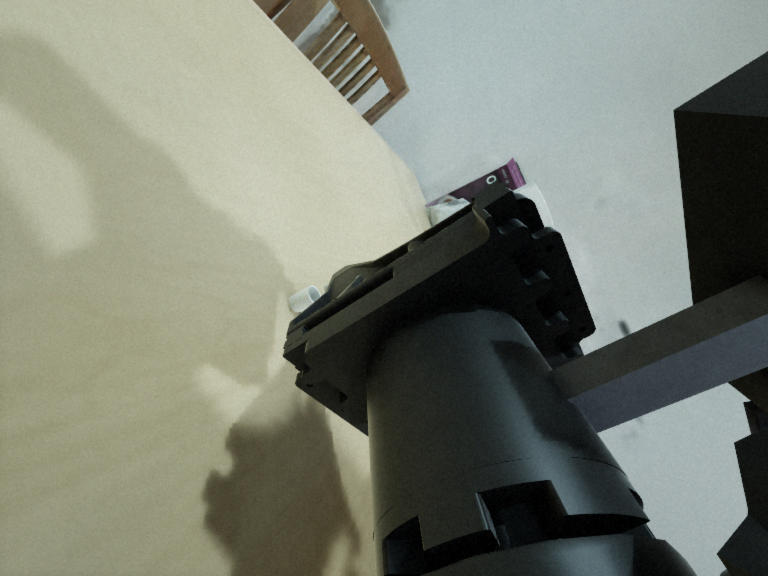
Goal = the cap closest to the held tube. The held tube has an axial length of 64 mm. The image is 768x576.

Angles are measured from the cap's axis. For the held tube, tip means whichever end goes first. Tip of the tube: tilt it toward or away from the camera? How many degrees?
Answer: Toward, 12.8°
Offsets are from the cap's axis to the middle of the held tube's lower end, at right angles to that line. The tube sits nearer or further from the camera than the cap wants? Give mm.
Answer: Nearer, 6.9 mm.
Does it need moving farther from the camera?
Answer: Yes.
